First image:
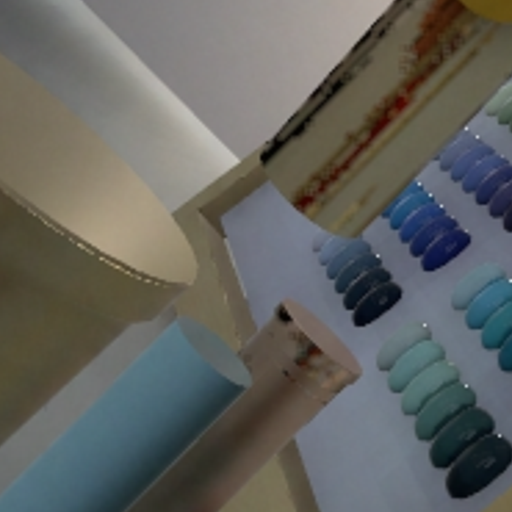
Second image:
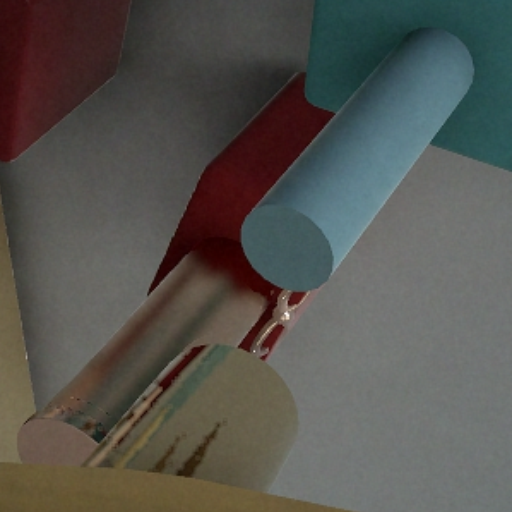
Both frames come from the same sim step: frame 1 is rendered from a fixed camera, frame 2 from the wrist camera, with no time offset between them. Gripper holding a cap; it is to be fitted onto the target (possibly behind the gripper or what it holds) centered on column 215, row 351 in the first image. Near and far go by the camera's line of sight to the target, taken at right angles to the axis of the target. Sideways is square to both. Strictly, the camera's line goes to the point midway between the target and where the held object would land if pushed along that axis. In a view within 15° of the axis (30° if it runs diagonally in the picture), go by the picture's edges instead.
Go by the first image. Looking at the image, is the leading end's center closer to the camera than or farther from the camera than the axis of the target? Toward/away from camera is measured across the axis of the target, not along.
Farther
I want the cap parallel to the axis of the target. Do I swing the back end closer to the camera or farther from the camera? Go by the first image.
Farther
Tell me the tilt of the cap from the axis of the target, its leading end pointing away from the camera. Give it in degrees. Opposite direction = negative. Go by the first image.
14
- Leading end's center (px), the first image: (311, 192)
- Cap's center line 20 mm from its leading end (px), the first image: (449, 42)
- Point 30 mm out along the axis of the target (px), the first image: (442, 123)
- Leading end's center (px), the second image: (227, 411)
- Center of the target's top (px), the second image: (286, 249)
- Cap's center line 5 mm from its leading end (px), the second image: (205, 441)
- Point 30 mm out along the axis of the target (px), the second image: (111, 465)
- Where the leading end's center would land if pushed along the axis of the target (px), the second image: (309, 300)
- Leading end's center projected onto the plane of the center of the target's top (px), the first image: (190, 313)
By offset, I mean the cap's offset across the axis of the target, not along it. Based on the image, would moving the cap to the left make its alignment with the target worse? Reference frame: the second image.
No
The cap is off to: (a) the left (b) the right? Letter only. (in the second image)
b
